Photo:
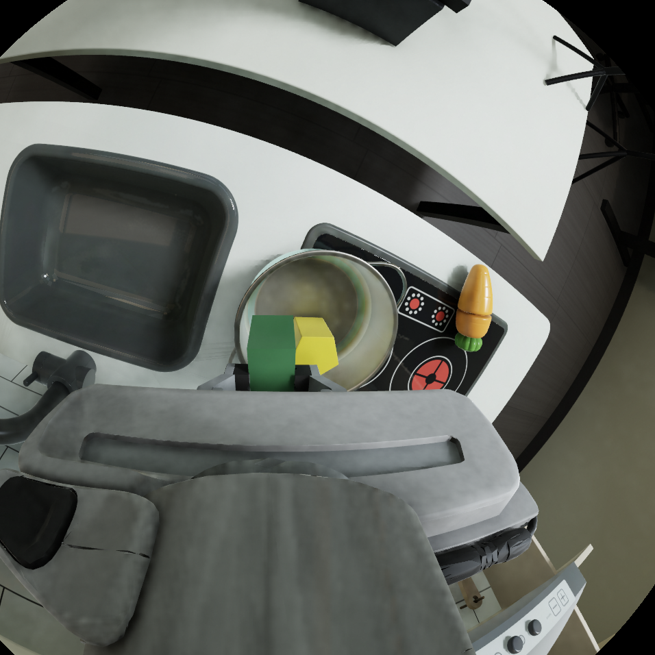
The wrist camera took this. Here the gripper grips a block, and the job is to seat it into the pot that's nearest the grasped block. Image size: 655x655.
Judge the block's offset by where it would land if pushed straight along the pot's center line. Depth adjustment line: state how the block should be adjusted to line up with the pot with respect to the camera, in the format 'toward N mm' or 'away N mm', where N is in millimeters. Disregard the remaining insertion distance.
away 11.2 mm

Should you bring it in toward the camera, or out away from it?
Out away from it

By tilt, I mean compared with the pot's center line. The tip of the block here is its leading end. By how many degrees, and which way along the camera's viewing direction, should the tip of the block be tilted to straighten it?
5° away from the camera

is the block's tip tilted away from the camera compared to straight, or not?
no

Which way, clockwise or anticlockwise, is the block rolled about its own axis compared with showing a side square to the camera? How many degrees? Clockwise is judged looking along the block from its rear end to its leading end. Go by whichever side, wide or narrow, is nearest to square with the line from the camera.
Anticlockwise, 2°

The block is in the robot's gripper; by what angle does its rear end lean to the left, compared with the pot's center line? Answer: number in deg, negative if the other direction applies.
7

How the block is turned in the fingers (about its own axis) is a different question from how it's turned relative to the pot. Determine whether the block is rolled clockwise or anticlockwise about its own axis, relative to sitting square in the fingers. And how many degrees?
Anticlockwise, 1°
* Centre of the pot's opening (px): x=320, y=335
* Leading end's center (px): x=272, y=339
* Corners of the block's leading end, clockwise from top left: x=252, y=315, x=293, y=315, x=291, y=361, x=254, y=361
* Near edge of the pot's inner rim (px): x=297, y=258
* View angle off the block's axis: 33°
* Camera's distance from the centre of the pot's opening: 20.5 cm
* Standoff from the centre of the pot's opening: 4.4 mm
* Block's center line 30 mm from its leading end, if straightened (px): x=276, y=362
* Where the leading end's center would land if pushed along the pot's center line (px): x=272, y=336
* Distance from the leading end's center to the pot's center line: 33.8 mm
